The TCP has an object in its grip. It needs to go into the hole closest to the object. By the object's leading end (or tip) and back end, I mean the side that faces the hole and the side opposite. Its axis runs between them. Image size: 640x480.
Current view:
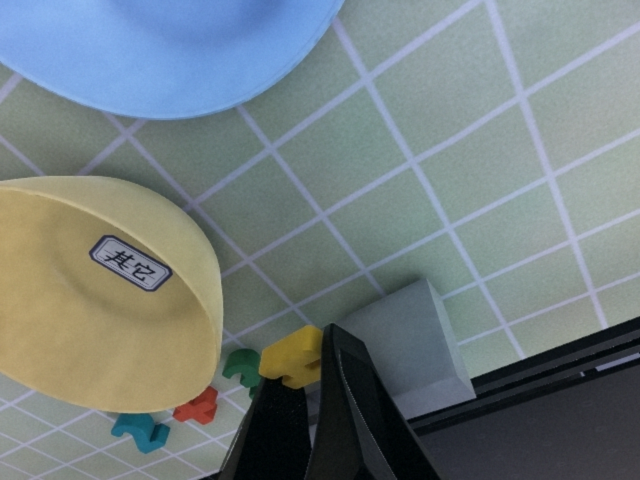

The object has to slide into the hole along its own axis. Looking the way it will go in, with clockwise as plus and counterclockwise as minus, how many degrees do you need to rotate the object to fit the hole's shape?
-7°
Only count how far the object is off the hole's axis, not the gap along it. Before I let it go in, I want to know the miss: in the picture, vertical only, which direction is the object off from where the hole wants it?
Up
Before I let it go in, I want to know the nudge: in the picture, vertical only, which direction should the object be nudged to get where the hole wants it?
Down
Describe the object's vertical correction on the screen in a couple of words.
Move it down
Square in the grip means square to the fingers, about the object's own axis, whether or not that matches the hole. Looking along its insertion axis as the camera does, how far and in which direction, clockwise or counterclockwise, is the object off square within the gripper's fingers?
It's 11° clockwise off square in the fingers.
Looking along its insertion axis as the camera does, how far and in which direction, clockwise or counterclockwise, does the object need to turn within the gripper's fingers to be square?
It needs to turn 11° counterclockwise in the fingers.
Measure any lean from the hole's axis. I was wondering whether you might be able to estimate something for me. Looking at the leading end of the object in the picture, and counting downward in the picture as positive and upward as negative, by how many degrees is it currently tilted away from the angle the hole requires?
-12°
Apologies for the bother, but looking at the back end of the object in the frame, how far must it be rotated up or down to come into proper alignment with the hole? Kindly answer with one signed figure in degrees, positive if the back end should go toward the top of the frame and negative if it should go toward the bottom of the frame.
+12°
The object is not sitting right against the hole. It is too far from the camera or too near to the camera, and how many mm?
Too near to the camera, by 1.7 mm.
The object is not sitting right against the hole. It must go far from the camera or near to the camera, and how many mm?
Far from the camera, by 1.7 mm.
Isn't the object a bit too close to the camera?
Yes
